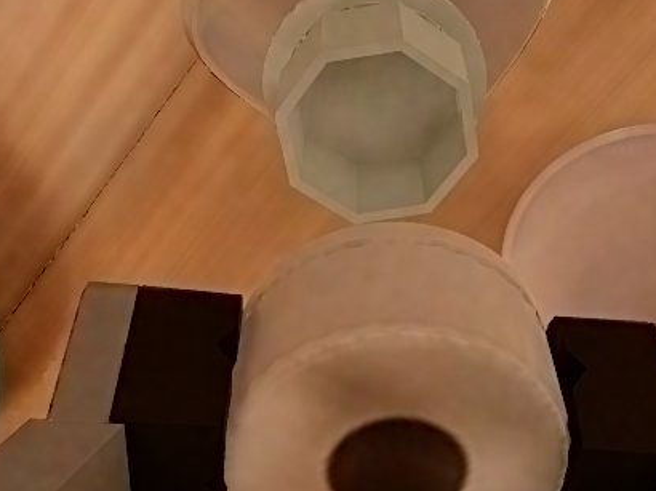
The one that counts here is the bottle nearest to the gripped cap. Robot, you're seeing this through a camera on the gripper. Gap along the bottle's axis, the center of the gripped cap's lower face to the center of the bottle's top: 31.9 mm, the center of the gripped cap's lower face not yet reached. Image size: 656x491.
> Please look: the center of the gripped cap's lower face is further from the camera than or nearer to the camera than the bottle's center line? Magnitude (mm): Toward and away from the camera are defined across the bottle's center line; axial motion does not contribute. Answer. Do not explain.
further, 9 mm
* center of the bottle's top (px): [378, 135]
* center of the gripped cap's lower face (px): [390, 349]
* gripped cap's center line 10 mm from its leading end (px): [394, 415]
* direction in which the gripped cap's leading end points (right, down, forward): [-0.04, -0.51, 0.86]
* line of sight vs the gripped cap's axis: 38°
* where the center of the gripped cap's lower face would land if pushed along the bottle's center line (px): [382, 197]
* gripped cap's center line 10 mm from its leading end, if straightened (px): [394, 415]
